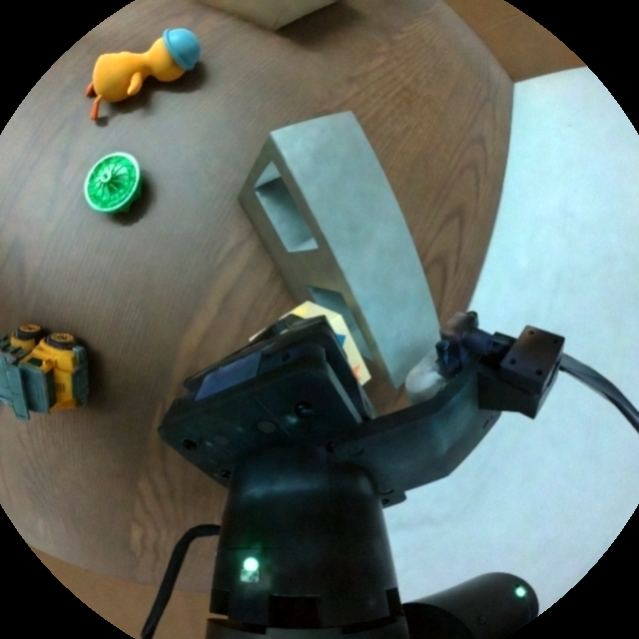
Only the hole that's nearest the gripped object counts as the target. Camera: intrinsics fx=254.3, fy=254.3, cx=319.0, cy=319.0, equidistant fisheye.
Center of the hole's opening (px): (338,320)
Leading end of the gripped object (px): (338,337)
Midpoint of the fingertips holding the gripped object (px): (303,349)
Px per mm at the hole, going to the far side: 0.5
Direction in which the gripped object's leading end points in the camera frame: [0.80, -0.55, 0.23]
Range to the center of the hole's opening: 16.7 cm
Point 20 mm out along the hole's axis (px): (313,338)
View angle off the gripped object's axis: 75.2°
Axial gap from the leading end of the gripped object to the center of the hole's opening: 5.5 mm
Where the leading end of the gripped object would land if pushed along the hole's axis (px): (344,332)
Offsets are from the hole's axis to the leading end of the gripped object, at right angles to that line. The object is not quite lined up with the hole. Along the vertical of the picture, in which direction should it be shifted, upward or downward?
Upward
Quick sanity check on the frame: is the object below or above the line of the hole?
Below
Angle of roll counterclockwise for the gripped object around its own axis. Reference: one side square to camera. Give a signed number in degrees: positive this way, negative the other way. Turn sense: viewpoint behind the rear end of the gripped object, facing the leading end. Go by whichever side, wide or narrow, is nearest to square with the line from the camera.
-30.1
